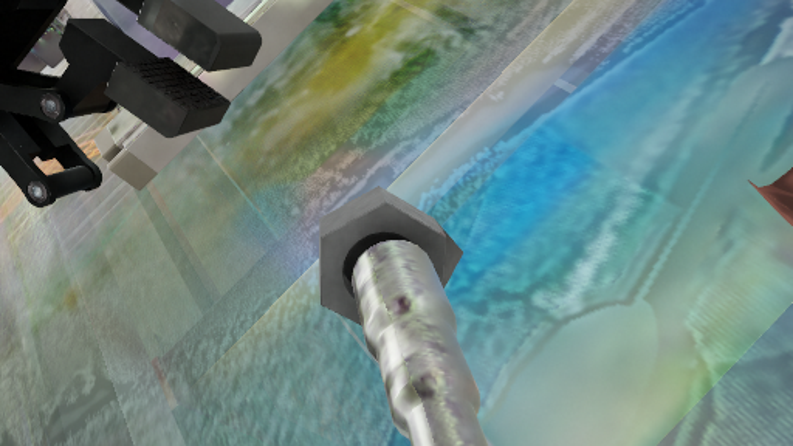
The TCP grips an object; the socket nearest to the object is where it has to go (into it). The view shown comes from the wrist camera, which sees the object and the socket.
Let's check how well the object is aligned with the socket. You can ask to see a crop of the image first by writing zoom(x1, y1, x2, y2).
zoom(240, 160, 510, 430)
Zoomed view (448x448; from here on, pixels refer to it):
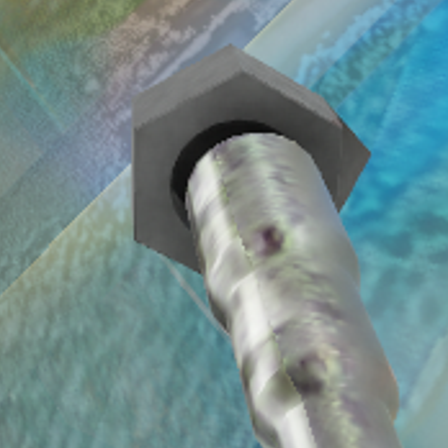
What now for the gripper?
Swing the object's rear end 10° to the near side, pivoting on its leading end. Move the object 2.1 mm left and 2.0 mm to the far side. Then push it straight in.
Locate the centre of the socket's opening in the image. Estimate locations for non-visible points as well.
(238, 184)
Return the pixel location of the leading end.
(253, 191)
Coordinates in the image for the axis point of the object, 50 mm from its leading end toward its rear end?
(315, 378)
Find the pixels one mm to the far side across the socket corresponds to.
5.0
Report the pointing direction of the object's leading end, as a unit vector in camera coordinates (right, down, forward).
[-0.17, -0.45, 0.88]
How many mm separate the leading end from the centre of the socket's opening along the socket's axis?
9.9 mm
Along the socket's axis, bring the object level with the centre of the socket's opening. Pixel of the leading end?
(246, 171)
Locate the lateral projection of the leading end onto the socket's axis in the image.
(245, 204)
